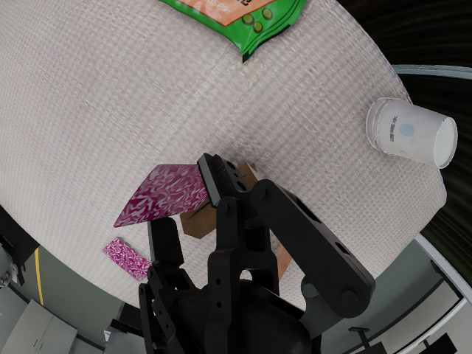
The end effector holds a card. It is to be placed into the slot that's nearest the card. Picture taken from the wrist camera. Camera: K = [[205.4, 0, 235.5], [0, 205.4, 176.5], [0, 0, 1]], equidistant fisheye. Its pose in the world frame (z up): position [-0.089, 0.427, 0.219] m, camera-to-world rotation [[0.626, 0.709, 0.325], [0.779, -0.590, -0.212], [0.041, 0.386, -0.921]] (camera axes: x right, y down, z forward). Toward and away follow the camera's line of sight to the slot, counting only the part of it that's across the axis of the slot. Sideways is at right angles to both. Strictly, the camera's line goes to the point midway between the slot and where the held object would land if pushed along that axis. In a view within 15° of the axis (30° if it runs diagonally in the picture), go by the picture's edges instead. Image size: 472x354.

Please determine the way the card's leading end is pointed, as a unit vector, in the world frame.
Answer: [0.54, 0.15, -0.83]

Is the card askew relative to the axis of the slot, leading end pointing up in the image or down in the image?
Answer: up

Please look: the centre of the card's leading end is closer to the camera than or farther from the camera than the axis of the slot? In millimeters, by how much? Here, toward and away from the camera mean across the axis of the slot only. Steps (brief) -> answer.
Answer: Leading end at [215, 188], slot at [214, 198]
Gap along the axis ≈ 10.0 mm
Pushed straight in, it lands at [222, 193]
Its miss has a component of 3.8 px closer to the camera
Scale that way ≈ 0.8 px/mm
Offset = 3.8 / 0.8 = 4.7 mm
Answer: closer, 4.7 mm

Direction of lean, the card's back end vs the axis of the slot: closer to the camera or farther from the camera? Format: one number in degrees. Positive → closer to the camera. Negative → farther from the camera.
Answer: 21

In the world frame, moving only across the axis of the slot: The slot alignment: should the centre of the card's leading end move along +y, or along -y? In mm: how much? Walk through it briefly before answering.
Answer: Move down in the image ≈ 7.2 mm, along [0.23, -0.88, 0.42]
Move farther from the camera ≈ 4.8 mm, along [-0.42, -0.47, -0.77]
y: 7.2 × -0.88 + 4.8 × -0.47 = -8.6 mm
Answer: -y, 8.6 mm

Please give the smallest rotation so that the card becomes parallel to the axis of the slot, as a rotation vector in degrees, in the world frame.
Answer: [-4, -28, -8]
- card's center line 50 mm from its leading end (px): [176, 194]
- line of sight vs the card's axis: 31 degrees
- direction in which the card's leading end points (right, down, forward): [0.42, -0.02, 0.91]
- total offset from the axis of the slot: 8.7 mm
